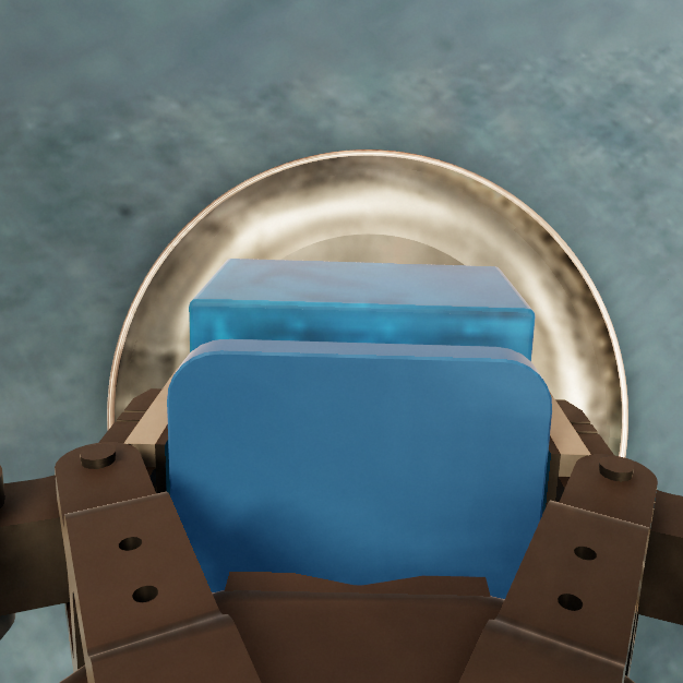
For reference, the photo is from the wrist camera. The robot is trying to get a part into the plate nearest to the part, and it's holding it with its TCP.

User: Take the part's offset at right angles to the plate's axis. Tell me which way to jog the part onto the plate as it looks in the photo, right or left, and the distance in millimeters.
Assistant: Right, 5.5 millimeters
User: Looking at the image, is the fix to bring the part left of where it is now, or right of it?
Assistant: The fix is to bring it right.
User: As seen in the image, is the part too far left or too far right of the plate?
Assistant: Too far left
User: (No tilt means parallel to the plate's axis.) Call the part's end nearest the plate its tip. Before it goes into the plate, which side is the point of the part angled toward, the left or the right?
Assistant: It's angled toward the right.
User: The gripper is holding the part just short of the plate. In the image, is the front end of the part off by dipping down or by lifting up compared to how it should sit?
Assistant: up
